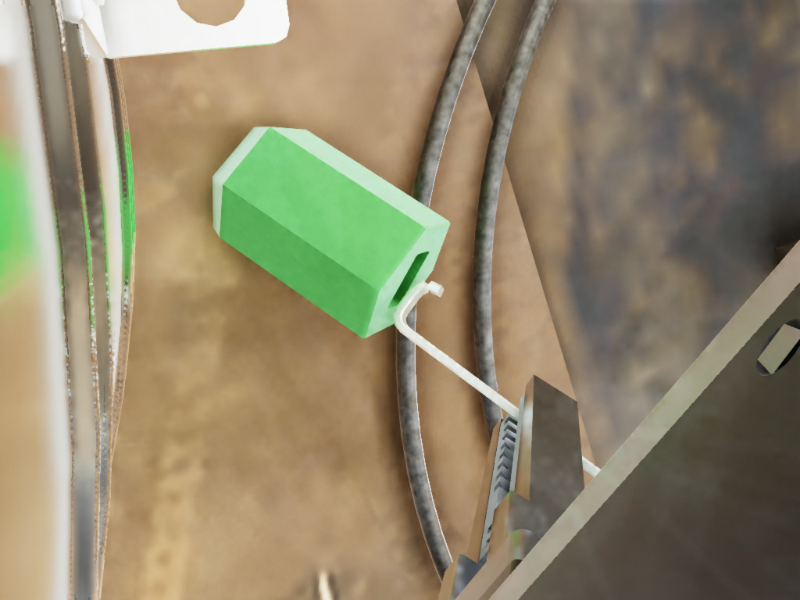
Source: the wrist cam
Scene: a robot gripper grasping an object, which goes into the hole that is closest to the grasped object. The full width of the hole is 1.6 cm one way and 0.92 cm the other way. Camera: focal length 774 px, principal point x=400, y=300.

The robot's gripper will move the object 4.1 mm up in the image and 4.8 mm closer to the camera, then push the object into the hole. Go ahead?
Not yet. Swing the object's tail end 2 degrees up in the image and 3 degrees closer to the camera, pivoting on its leading end. Roll it 21 degrees counterclockwise, as seen from its tail end. Then make that move, and guide it straight in.
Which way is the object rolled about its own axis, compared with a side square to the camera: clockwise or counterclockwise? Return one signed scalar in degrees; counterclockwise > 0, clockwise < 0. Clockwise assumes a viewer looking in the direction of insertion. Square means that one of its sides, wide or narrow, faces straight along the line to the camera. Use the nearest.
-1
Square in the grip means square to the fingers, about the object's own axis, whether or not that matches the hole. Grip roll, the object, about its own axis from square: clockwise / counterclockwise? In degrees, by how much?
Clockwise, 24 degrees
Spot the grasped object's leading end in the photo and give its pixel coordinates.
x=405, y=298
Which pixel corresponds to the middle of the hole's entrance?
x=408, y=280
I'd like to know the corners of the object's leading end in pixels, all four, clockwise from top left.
x=418, y=276, x=422, y=281, x=393, y=319, x=388, y=316
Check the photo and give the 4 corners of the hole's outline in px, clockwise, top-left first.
x=417, y=254, x=430, y=250, x=400, y=303, x=385, y=310
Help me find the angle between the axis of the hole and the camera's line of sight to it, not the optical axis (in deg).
76 degrees
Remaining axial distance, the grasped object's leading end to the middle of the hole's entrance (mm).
0.9 mm
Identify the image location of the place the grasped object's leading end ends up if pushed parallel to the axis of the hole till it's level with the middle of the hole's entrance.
x=402, y=296
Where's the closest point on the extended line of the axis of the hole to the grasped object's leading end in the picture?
x=411, y=282
